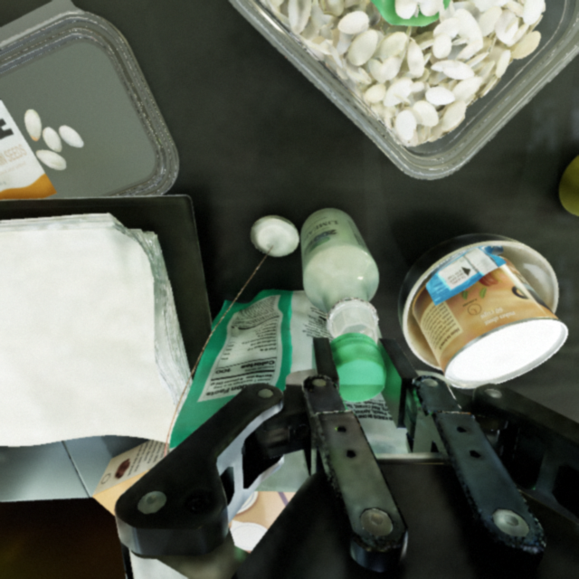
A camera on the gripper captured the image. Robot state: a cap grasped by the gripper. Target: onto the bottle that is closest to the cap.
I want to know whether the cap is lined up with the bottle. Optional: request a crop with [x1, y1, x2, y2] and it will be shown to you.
[300, 290, 410, 400]
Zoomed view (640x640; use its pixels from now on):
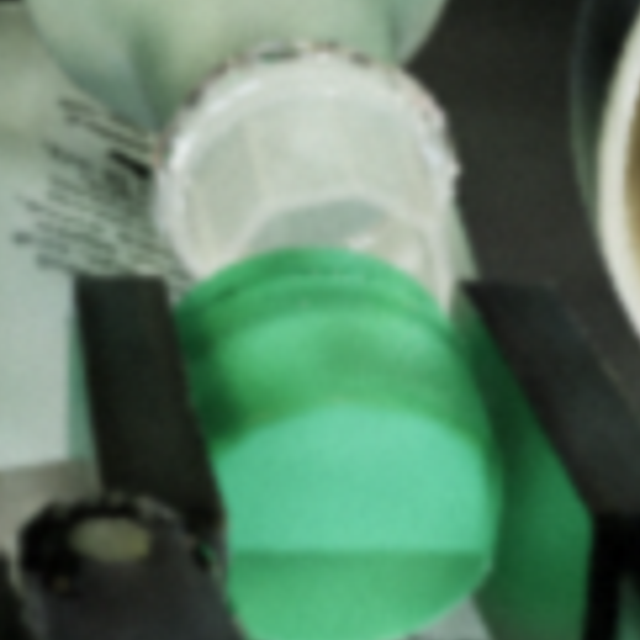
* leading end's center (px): (299, 375)
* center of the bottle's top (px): (331, 290)
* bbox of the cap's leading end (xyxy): [142, 245, 458, 497]
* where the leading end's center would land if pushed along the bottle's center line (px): (287, 324)
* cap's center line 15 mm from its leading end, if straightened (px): (328, 499)

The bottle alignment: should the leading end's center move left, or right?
right

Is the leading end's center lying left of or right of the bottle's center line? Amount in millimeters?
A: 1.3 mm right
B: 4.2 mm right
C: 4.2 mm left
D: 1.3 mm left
C

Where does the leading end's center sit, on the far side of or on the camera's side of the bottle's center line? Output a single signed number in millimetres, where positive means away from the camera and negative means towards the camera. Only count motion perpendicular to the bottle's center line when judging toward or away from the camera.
2.3
